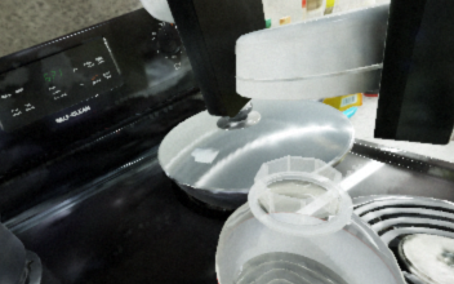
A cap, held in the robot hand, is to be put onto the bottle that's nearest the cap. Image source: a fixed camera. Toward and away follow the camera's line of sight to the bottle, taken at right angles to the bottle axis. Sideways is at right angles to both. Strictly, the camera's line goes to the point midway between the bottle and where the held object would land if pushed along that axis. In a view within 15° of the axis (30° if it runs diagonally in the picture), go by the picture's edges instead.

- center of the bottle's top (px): (295, 176)
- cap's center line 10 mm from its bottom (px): (313, 27)
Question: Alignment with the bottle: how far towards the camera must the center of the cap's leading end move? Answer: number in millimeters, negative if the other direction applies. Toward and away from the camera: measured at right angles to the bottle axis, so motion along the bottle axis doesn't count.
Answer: -7.5
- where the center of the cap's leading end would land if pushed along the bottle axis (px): (305, 193)
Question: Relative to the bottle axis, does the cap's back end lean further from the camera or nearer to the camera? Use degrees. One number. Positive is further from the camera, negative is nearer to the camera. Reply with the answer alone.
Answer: 8
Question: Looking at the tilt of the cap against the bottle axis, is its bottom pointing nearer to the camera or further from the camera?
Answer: nearer
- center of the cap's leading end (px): (308, 82)
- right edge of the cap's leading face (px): (407, 71)
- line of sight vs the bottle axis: 51°
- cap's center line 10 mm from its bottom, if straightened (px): (310, 29)
